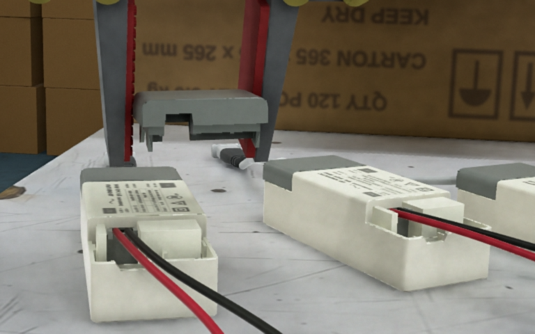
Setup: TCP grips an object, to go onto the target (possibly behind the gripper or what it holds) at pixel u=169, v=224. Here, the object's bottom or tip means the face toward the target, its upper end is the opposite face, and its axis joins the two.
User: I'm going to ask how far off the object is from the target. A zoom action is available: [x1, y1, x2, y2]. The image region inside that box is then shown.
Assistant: [80, 60, 270, 250]
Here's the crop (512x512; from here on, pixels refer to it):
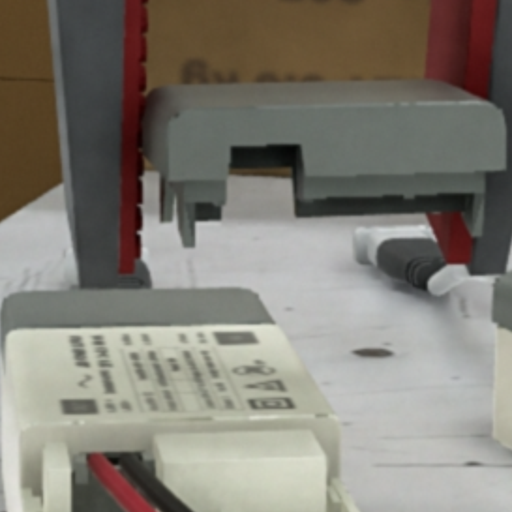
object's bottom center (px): [318, 232]
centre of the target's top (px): [239, 444]
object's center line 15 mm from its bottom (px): [317, 109]
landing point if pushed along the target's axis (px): [315, 442]
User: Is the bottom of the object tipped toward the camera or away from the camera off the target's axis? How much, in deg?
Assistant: toward, 0.8°
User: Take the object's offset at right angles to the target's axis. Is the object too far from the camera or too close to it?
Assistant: Too far from the camera, by 1 mm.
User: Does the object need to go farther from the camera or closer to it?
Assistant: Closer to the camera, by 1 mm.
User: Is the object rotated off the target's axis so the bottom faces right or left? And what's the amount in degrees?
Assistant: right, 1.2°
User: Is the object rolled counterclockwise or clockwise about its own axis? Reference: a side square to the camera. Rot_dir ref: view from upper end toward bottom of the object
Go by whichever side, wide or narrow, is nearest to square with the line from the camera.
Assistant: counterclockwise
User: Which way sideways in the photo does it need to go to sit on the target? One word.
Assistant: left
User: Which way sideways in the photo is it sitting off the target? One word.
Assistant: right
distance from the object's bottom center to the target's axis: 9 mm
